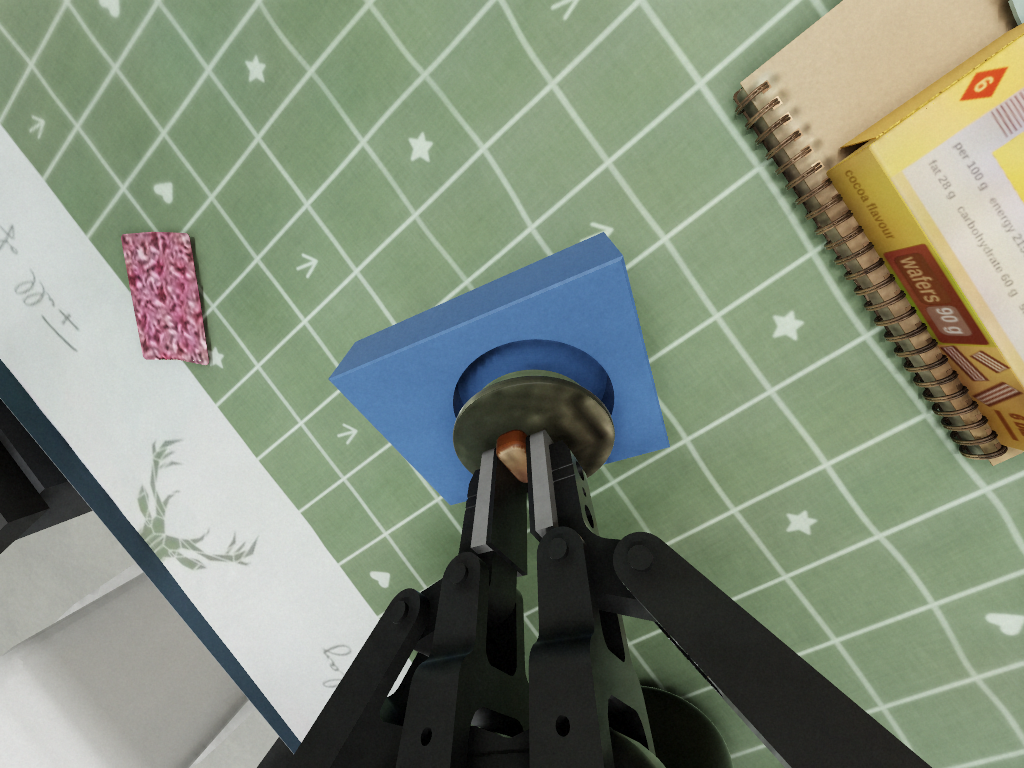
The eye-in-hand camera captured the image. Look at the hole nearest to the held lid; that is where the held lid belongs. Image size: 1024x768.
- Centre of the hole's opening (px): [533, 409]
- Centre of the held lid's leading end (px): [532, 419]
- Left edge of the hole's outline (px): [454, 413]
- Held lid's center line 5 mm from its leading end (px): [532, 428]
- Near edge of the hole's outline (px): [529, 339]
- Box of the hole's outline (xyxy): [452, 339, 614, 461]
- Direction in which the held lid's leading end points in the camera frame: [0.02, -0.61, 0.79]
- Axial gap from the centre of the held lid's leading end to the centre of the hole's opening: 1 mm
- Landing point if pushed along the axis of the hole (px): [531, 416]
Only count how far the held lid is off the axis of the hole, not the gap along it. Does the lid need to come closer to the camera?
Yes.
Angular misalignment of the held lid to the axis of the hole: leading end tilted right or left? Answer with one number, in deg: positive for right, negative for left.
0
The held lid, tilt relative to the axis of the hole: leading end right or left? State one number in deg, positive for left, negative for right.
0
